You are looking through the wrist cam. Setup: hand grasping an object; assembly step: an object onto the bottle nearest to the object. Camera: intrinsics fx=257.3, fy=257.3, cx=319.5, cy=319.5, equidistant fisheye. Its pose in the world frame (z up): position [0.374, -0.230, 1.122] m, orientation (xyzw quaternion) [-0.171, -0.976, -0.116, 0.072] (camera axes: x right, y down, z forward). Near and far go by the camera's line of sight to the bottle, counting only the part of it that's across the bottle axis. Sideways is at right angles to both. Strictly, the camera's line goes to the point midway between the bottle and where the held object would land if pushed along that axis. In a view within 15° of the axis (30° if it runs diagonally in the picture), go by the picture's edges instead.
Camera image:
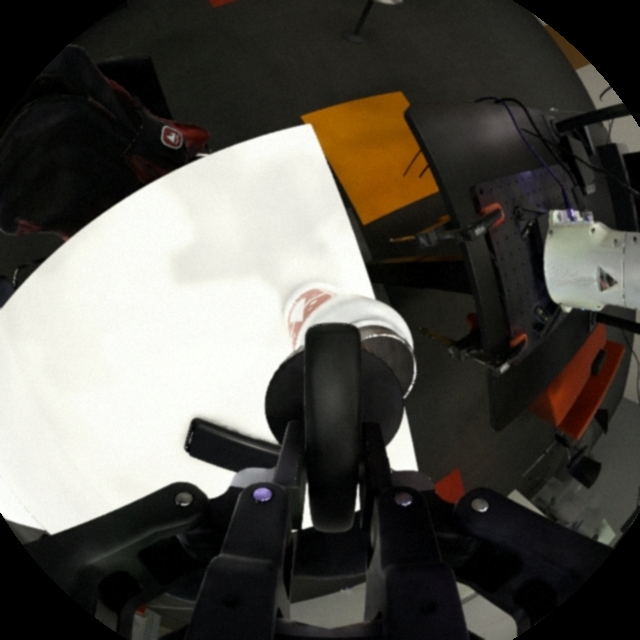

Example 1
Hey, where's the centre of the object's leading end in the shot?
(334, 395)
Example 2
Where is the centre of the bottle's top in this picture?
(377, 378)
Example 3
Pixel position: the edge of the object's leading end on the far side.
(364, 437)
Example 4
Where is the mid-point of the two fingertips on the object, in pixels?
(333, 443)
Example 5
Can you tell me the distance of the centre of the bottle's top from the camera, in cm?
16.2 cm
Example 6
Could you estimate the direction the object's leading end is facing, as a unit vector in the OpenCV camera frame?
[0.06, -0.12, 0.99]
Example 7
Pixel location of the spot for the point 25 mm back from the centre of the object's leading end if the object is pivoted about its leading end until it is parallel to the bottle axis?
(346, 419)
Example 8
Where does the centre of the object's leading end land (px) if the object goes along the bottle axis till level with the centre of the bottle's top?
(330, 387)
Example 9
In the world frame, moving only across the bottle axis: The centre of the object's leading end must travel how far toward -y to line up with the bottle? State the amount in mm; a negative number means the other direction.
-7
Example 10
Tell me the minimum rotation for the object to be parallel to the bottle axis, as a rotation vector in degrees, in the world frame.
[-9, -11, 0]
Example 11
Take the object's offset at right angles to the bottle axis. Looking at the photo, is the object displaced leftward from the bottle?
Yes
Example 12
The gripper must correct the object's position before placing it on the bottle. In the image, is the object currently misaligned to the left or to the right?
To the left
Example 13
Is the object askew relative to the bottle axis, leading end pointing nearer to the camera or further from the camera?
Further
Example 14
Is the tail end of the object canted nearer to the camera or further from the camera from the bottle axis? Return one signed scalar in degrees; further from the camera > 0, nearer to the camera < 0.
-11.9
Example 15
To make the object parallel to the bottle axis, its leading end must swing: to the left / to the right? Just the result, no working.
Left
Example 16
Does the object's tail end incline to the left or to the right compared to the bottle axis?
Left
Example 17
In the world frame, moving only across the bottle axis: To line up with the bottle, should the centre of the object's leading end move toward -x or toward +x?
-x
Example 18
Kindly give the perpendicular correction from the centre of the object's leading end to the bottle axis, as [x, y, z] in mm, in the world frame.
[-29.0, 6.8, 0.0]
